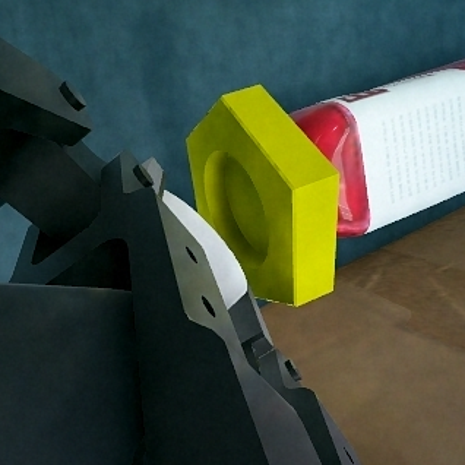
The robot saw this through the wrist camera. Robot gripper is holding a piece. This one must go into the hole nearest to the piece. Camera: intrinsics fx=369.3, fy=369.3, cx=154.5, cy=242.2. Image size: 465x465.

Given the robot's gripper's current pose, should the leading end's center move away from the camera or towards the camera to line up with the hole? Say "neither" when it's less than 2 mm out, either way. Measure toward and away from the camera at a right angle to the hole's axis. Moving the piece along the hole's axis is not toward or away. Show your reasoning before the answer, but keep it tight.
Leading end at (194, 242), hole at (232, 211)
Gap along the axis ≈ 20.6 mm
Pushed straight in, it lands at (254, 220)
Its miss has a component of 17.6 px towards the camera
Scale that way ≈ 1.34 px/mm
Offset = 17.6 / 1.34 = 13.1 mm
=> Away

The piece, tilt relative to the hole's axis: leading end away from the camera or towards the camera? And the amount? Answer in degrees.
1° away
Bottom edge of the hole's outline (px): (253, 268)
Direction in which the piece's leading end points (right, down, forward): [0.73, -0.65, 0.20]
